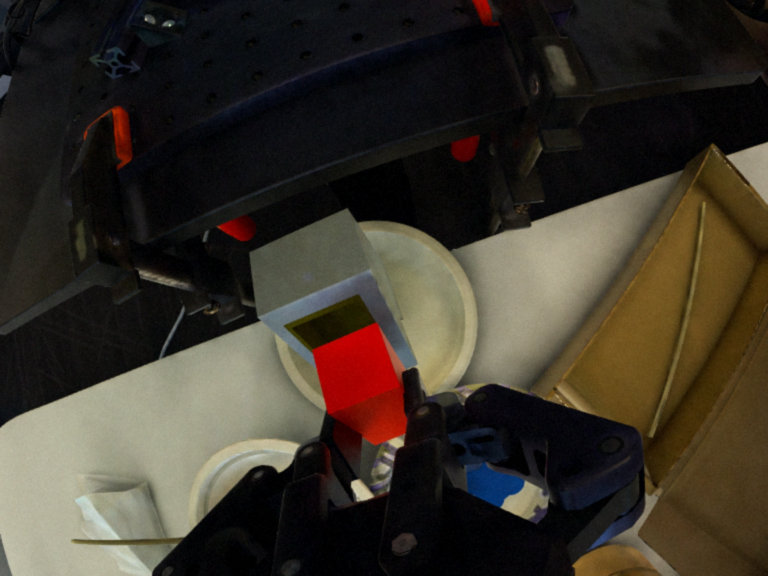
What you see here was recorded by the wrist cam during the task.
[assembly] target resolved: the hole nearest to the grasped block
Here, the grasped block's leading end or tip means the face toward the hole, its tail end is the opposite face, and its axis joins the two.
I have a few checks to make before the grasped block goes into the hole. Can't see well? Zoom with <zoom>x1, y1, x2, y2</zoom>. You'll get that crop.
<zoom>240, 230, 450, 440</zoom>
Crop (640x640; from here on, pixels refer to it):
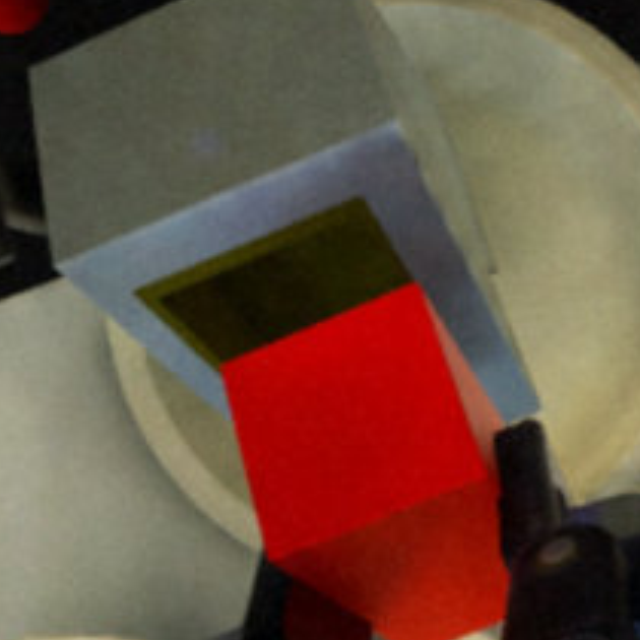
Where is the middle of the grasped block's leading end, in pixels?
[385, 409]
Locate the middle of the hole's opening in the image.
[326, 344]
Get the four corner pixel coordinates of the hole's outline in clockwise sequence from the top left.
[156, 298], [356, 214], [460, 377], [304, 439]
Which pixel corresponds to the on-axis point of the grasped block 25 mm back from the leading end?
[434, 556]
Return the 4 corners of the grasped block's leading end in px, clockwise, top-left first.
[217, 364], [416, 279], [516, 442], [363, 505]
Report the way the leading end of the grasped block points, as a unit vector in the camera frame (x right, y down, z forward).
[-0.30, -0.74, 0.61]
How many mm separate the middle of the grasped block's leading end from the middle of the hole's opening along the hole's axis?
14.9 mm
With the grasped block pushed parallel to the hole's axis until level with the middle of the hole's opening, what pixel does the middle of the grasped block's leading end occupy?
[359, 327]
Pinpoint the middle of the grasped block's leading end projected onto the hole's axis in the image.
[351, 426]
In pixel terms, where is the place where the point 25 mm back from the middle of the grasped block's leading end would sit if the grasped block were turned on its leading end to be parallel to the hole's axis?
[435, 559]
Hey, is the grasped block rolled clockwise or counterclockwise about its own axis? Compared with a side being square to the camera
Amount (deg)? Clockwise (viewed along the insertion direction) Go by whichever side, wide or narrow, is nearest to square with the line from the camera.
counterclockwise, 10°
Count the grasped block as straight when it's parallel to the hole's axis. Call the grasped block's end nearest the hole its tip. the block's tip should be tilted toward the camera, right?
yes
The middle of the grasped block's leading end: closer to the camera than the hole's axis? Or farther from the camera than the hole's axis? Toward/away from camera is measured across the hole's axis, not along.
closer
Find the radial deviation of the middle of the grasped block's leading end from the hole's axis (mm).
6.2 mm
